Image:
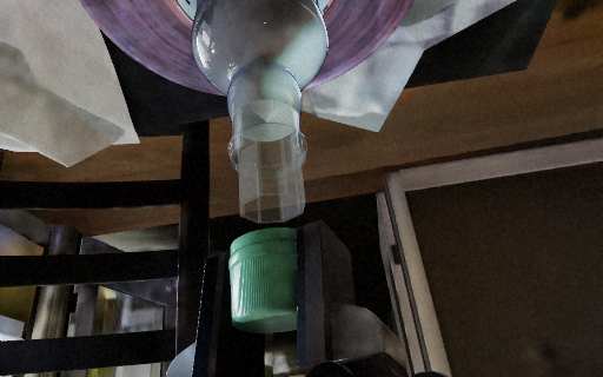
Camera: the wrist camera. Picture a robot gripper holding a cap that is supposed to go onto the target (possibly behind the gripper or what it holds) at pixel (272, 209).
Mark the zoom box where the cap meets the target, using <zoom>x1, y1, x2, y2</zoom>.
<zoom>170, 150, 350, 330</zoom>
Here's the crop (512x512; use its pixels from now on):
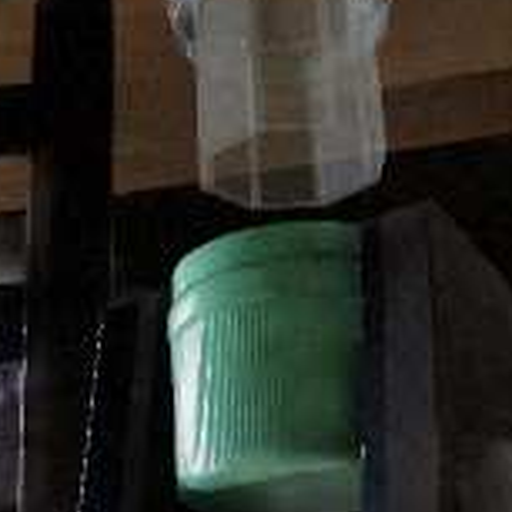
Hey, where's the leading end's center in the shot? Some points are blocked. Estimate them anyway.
(293, 271)
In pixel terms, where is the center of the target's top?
(291, 169)
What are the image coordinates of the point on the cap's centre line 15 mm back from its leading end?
(304, 414)
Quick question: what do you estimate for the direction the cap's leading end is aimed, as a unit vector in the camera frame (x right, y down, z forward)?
[-0.11, -0.86, 0.50]
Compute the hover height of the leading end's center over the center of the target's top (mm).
9.5
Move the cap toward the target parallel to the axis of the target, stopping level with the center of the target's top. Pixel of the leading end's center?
(288, 189)
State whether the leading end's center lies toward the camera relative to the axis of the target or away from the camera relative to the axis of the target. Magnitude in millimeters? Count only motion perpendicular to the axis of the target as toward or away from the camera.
4.8 mm away
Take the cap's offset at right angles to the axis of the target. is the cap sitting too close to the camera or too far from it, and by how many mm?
too far from the camera, 4.8 mm
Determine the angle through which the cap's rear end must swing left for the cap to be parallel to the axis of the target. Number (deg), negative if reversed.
1
